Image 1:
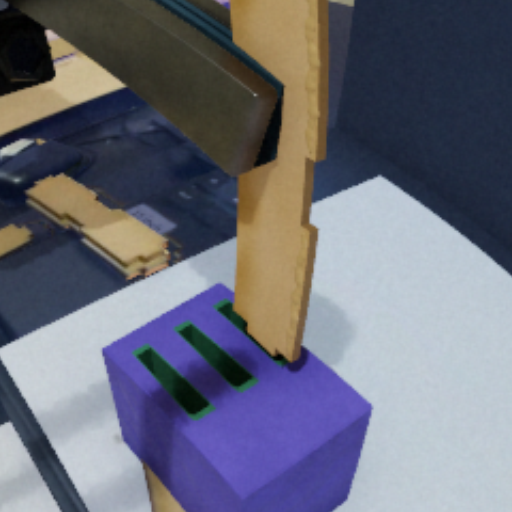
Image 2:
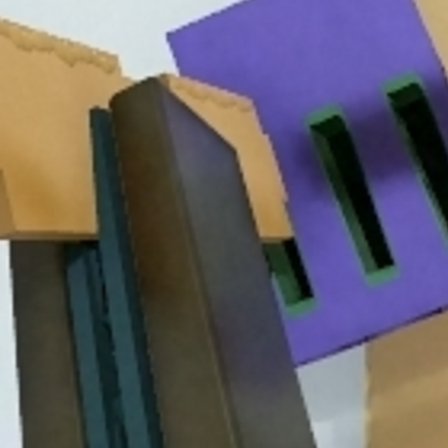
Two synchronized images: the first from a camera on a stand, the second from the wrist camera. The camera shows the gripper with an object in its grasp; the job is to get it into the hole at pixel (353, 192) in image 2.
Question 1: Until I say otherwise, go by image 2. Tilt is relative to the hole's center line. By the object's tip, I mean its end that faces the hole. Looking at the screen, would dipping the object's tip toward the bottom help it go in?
Yes
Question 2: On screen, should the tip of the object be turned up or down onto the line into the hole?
down
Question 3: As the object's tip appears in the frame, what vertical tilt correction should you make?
Tip tilted down
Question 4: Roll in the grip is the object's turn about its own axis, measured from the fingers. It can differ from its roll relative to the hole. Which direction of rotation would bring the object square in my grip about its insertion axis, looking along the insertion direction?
Counterclockwise
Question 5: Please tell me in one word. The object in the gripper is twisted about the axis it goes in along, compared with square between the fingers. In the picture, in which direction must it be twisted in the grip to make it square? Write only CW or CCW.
CCW
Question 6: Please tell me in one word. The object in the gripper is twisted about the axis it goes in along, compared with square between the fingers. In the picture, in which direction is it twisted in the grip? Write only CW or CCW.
CW
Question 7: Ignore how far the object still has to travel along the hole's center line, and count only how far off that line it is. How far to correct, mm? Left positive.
-12 mm
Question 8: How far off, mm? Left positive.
12 mm
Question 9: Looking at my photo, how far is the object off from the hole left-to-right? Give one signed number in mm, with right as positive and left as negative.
-12 mm
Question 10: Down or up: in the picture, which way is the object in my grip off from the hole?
up
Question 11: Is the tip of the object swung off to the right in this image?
Yes.
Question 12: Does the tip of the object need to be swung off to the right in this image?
No.
